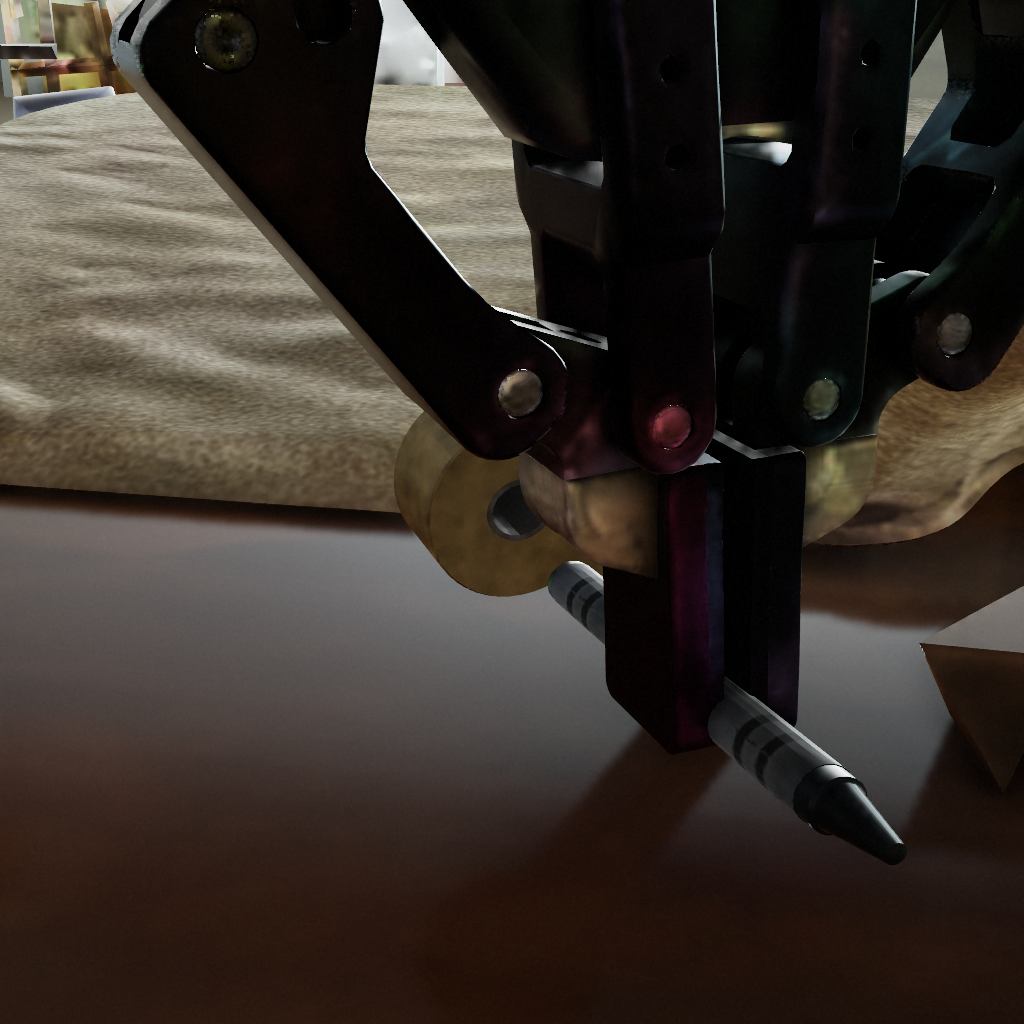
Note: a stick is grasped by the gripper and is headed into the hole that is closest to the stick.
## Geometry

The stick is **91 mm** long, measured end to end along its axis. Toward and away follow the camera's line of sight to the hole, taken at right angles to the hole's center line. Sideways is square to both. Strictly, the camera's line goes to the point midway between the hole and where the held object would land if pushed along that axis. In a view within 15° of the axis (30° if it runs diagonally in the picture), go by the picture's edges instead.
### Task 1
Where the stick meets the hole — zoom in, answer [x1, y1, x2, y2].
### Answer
[440, 460, 640, 660]
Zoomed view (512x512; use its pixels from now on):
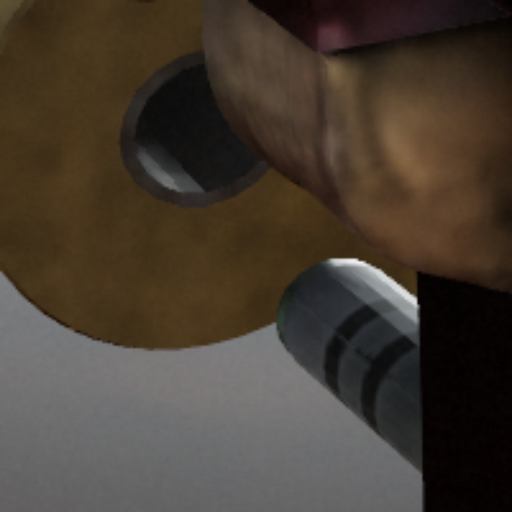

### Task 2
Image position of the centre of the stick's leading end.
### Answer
(331, 310)

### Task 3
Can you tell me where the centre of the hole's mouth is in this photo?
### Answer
(206, 128)

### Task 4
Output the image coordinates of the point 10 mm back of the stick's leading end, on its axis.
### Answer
(394, 364)

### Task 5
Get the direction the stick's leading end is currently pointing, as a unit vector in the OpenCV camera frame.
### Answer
[-0.34, -0.28, 0.90]

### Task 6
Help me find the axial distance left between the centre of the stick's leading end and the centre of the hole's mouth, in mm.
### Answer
26.5 mm

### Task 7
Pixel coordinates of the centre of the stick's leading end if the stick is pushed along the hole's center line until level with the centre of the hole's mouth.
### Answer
(174, 142)

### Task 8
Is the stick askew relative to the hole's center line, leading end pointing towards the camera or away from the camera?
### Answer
Away

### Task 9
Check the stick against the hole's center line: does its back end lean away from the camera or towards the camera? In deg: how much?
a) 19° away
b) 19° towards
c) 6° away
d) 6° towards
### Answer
d
